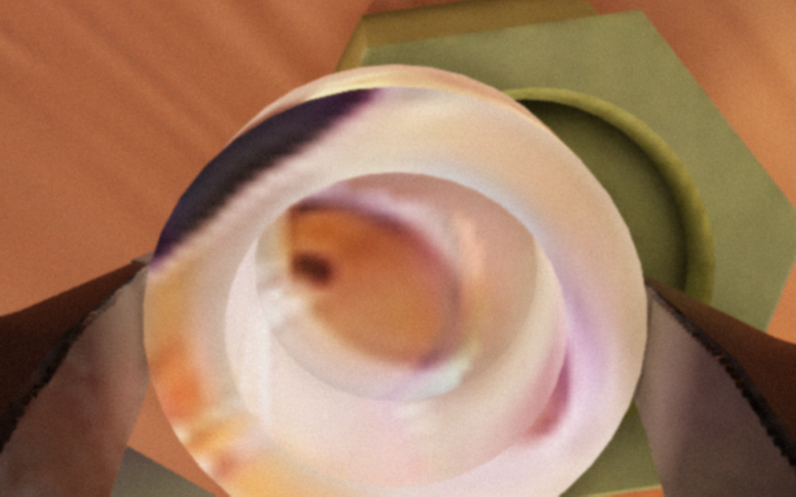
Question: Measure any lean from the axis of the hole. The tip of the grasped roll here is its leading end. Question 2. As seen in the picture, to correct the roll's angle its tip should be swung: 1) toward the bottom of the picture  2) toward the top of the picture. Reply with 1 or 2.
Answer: 1

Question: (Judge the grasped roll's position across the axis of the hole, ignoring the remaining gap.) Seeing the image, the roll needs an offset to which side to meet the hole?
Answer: The right
